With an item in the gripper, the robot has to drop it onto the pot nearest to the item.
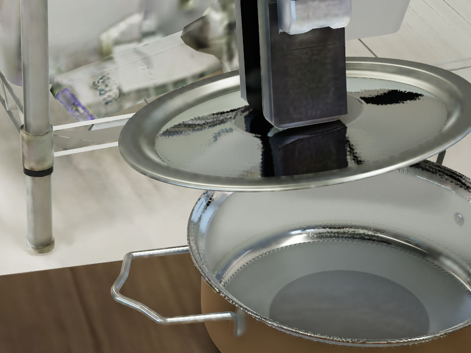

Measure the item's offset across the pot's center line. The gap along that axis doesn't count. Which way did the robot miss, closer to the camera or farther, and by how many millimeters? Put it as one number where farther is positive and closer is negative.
-16.5 mm
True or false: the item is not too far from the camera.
True
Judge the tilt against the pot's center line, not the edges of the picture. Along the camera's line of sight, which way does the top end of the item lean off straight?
Away from the camera
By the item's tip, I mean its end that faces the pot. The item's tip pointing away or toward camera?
toward
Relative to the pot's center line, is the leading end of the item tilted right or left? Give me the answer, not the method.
Right
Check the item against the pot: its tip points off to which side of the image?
Right
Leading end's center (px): [299, 127]
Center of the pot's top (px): [356, 235]
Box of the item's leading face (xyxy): [146, 76, 455, 188]
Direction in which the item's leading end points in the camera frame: [0.13, 0.93, 0.36]
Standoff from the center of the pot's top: 45.3 mm
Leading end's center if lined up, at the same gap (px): [368, 102]
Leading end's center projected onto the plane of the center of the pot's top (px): [290, 263]
